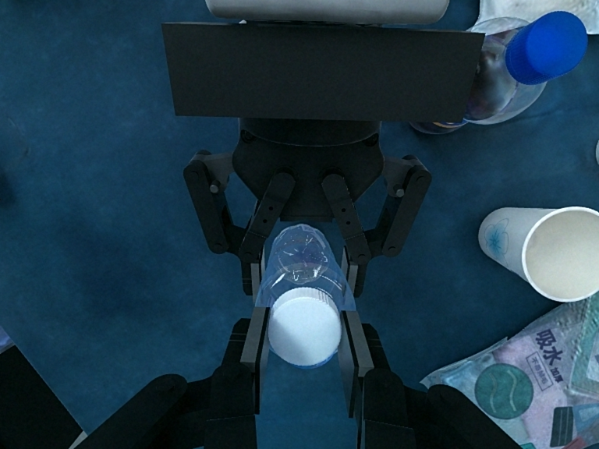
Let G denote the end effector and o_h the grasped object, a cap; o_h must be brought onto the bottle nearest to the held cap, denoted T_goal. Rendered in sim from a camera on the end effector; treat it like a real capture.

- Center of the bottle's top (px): [307, 341]
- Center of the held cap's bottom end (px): [304, 320]
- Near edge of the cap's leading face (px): [301, 287]
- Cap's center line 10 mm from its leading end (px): [304, 330]
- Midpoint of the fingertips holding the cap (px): [304, 335]
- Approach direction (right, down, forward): [-0.02, -0.15, 0.99]
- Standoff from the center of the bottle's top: 2.3 mm
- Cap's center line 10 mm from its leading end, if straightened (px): [305, 330]
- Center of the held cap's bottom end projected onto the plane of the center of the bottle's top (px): [304, 318]

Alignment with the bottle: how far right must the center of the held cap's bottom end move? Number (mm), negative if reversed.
+0.7

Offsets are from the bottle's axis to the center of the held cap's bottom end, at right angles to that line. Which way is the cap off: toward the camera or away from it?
Toward the camera, 11.6 mm.
